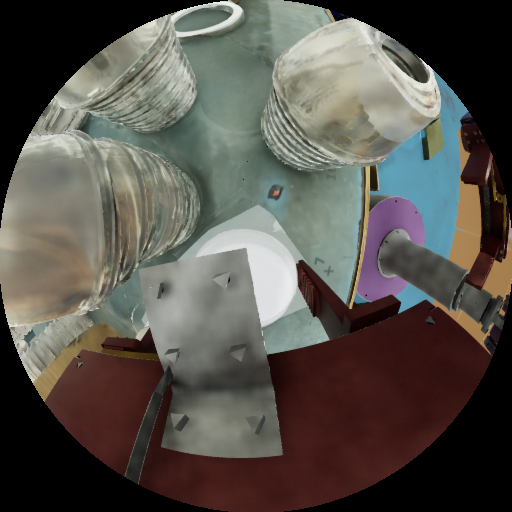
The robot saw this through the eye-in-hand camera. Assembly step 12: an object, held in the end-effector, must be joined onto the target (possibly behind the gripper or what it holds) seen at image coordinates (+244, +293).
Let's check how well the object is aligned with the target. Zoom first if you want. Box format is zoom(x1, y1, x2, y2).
zoom(130, 160, 330, 360)
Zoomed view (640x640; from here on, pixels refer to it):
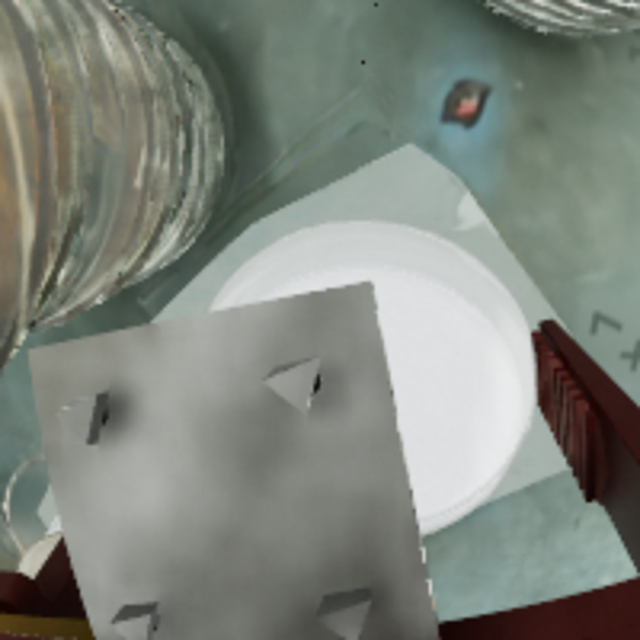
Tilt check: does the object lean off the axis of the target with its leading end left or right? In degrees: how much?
left, 1°
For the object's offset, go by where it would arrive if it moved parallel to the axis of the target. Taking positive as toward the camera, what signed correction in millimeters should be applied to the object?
-13.4 mm
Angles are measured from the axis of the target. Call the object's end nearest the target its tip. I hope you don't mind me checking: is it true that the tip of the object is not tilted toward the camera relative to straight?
No
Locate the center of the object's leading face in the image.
[365, 393]
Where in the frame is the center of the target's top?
[365, 426]
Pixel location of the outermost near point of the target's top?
[372, 268]
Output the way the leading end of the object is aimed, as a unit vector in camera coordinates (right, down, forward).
[-0.05, -0.35, 0.93]
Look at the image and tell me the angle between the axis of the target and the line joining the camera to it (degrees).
31°
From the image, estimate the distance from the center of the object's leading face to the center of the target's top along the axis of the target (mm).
6.8 mm
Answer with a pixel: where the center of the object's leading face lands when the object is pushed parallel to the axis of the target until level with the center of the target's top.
[366, 381]
